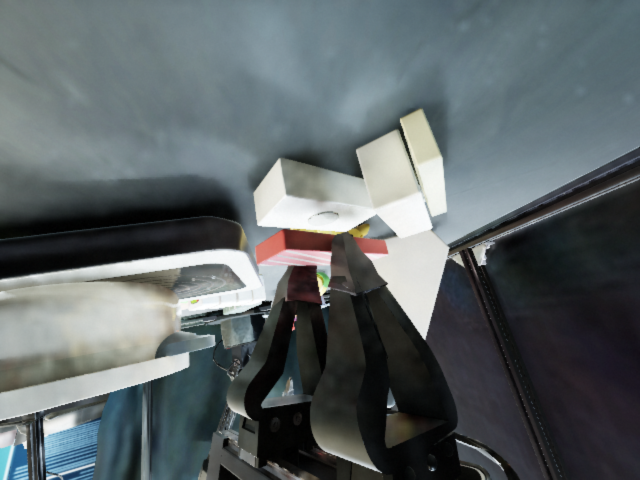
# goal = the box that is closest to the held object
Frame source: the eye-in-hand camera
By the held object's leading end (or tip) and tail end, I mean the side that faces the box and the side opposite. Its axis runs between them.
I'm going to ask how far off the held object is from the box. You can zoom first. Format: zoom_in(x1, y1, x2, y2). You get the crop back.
zoom_in(210, 110, 400, 300)
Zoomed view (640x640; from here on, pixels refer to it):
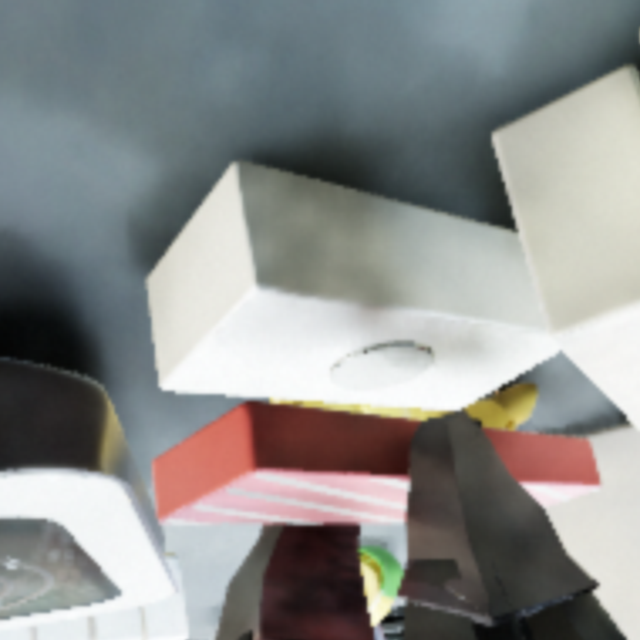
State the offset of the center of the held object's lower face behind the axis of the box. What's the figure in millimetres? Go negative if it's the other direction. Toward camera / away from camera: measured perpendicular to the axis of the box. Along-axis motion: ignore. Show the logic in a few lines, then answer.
Leading end at (399, 448), box at (383, 369)
Gap along the axis ≈ 17.7 mm
Pushed straight on, it lands at (377, 348)
Its miss has a component of 22.0 px toward the viewer
Scale that way ≈ 2.25 px/mm
Offset = 22.0 / 2.25 = 9.8 mm
Answer: -9.8
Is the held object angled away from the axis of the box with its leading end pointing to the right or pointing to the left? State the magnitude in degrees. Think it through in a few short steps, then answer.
Leading end at (399, 448)
10 mm back along its center line: (410, 508)
If it were straight, that would be at (411, 508)
The difference has a component of 1.2 px to the left
At about 6.39 px/mm, that's 1.2 / 6.39 = 0.2 mm
Its tail end leans asin(0.2 / 10) = 1° that way, so its leading end points to the right
Answer: right, 1°
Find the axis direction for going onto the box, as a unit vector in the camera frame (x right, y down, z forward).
[-0.19, -0.93, 0.30]
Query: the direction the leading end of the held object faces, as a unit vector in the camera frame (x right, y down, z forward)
[-0.17, -0.94, 0.28]
